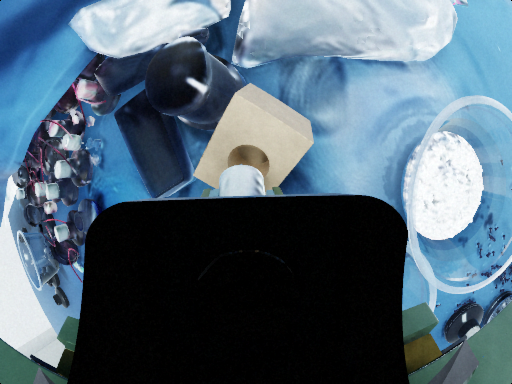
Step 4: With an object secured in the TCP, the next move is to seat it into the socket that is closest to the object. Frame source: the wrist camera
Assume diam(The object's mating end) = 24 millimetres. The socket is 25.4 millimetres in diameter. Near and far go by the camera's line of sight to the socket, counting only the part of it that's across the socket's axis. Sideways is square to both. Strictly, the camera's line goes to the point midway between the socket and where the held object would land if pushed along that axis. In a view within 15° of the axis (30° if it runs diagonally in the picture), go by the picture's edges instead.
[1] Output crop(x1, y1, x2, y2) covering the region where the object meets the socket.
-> crop(180, 110, 280, 210)
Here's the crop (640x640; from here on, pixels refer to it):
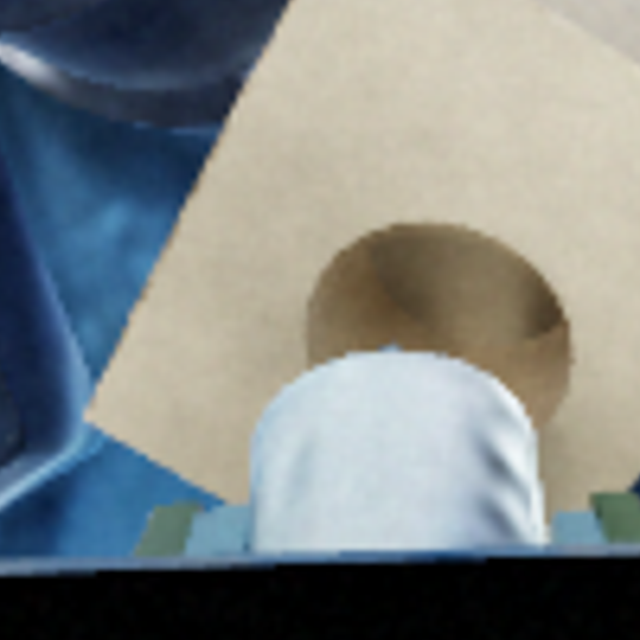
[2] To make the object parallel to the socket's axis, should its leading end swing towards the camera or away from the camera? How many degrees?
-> Away, 6 degrees
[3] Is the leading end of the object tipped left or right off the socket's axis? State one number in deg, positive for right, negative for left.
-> -17
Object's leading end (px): (389, 350)
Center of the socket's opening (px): (436, 347)
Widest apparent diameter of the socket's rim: 275 px
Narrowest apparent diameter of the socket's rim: 236 px
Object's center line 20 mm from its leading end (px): (395, 511)
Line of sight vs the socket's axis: 31 degrees
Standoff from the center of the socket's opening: 1.5 mm
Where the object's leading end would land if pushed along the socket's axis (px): (393, 342)
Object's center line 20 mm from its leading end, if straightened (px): (333, 470)
